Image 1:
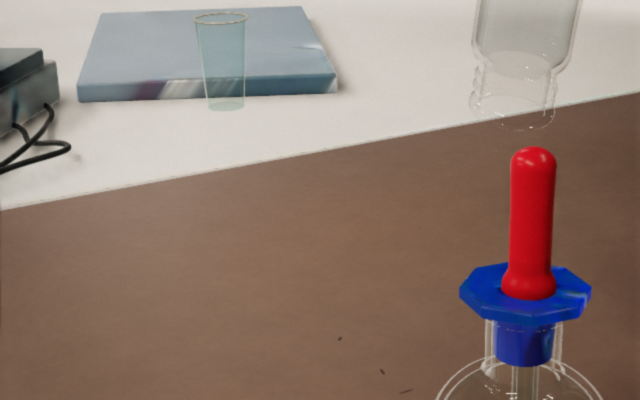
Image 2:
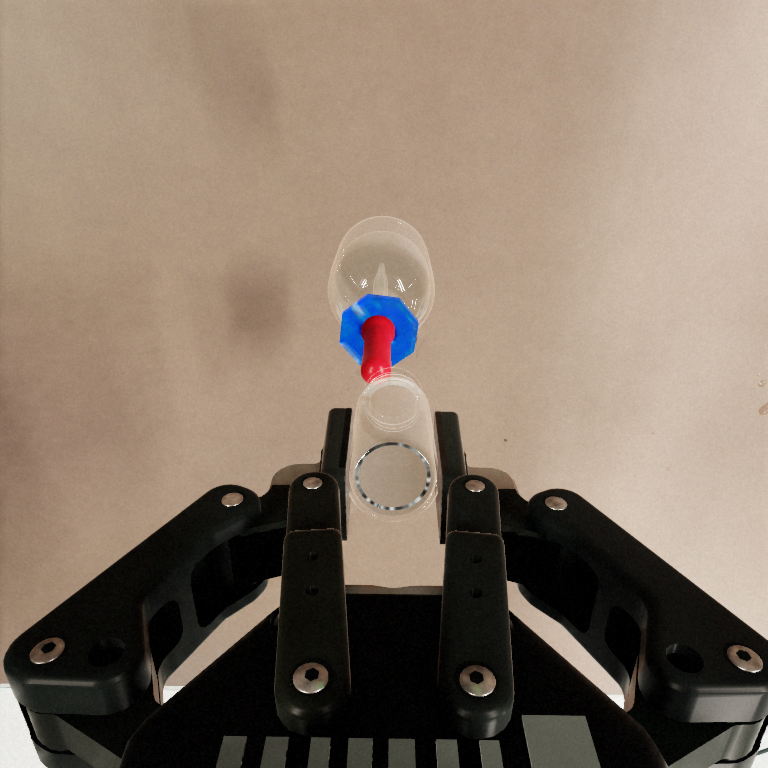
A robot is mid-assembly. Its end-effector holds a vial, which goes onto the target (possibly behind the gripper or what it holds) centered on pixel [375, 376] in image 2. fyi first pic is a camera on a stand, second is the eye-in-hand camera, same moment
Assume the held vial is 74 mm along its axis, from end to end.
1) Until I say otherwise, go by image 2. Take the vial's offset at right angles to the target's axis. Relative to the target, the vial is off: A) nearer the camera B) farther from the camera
B
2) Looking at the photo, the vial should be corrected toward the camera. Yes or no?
Yes
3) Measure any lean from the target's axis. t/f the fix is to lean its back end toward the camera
false
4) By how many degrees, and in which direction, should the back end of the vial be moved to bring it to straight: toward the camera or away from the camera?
12°, away from the camera
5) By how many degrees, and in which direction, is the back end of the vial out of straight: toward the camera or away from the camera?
12°, toward the camera
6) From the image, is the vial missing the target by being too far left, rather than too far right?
No
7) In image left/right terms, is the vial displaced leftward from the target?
No
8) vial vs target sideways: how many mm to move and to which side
7.1 mm, left
